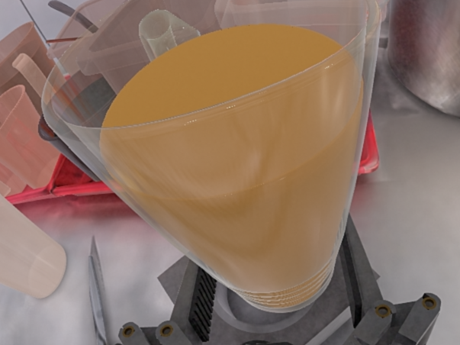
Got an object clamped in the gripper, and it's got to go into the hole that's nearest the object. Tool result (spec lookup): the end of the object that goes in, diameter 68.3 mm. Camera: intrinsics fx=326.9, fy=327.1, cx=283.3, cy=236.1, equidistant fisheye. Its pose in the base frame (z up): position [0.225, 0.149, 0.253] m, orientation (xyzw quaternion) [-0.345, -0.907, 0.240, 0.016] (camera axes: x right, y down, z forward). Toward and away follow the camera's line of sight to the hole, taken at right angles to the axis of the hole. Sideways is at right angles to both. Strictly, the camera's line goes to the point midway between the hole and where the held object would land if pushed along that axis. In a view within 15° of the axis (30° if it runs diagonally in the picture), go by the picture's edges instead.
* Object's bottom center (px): (282, 263)
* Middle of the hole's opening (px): (262, 273)
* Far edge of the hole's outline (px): (243, 232)
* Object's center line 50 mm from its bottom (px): (268, 225)
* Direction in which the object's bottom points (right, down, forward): [0.13, 0.45, 0.88]
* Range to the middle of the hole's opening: 22.1 cm
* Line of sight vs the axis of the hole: 23°
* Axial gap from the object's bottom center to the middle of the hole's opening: 14.8 mm
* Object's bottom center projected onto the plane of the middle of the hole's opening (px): (285, 272)
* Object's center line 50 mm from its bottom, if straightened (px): (267, 225)

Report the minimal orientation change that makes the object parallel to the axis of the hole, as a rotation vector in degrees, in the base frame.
[0, 1, 0]

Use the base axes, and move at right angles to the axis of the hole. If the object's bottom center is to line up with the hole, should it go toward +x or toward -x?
+x

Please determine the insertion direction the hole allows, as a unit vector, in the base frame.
[0.00, 0.00, -1.00]

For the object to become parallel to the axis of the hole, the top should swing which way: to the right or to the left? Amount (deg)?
Left, 1°
